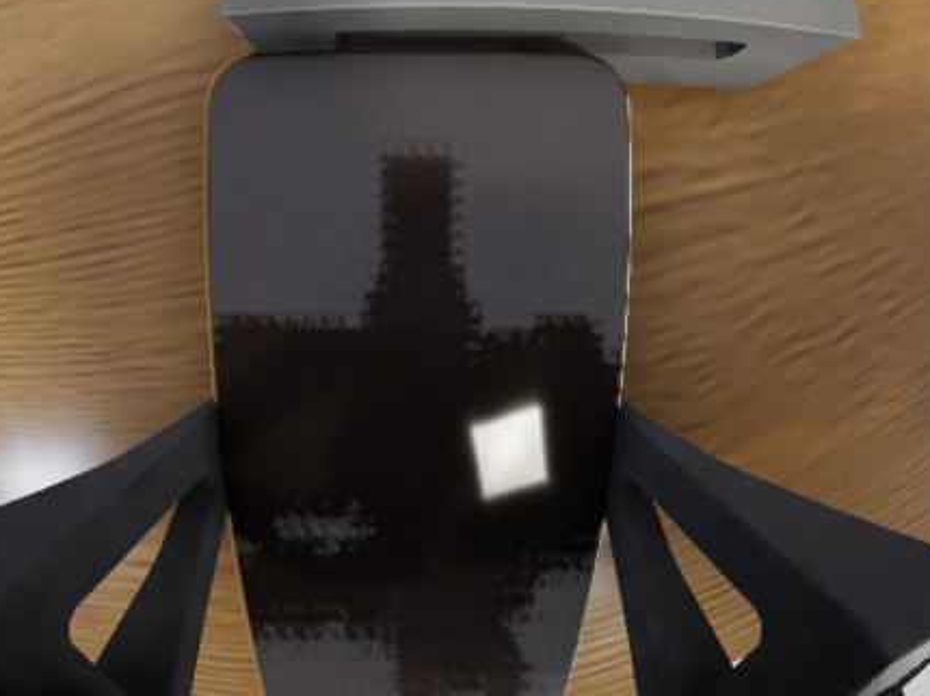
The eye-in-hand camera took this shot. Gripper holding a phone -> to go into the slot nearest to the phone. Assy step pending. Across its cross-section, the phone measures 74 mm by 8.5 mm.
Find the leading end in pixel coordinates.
[417, 51]

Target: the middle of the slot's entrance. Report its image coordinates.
[552, 42]

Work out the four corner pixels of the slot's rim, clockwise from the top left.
[329, 32], [751, 43], [722, 60], [338, 52]

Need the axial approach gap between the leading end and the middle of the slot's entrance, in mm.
1.9 mm

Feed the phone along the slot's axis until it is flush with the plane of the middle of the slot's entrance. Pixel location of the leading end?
[417, 41]

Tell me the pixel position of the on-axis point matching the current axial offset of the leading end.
[553, 52]

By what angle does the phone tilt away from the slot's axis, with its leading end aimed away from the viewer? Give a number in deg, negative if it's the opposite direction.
-4.2

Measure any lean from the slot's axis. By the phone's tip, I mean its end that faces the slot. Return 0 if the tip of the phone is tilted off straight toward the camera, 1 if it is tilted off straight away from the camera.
0

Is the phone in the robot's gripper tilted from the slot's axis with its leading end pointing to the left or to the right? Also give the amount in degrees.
Right, 1.1°
